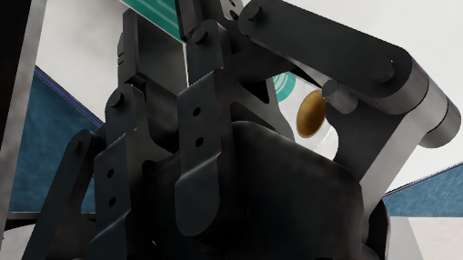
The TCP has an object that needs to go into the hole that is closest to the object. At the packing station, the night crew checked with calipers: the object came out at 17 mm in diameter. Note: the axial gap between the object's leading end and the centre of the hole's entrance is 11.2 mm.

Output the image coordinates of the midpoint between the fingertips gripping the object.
x=177, y=13
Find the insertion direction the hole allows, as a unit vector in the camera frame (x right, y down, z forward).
[0.82, 0.32, 0.48]
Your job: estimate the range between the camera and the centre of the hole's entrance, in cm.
25.5 cm
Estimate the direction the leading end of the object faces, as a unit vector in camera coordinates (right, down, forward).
[0.58, 0.42, 0.70]
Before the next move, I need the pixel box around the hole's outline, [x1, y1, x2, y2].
[297, 91, 326, 136]
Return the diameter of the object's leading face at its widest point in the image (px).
40
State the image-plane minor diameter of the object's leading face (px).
29
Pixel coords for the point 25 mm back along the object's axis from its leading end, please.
x=253, y=65
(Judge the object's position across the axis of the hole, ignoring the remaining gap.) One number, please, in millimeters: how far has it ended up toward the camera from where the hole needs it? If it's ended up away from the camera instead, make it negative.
-5 mm
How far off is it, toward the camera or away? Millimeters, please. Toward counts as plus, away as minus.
-5 mm
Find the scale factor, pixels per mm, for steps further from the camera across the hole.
1.3
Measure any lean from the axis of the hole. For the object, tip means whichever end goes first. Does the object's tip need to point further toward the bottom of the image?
No
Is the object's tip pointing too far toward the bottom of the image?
Yes
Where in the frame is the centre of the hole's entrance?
x=311, y=113
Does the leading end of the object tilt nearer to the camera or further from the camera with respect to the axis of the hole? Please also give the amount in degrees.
17° further
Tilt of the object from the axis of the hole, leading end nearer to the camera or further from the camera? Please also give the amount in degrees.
17° further
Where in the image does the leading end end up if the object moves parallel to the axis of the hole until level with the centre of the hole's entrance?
x=309, y=100
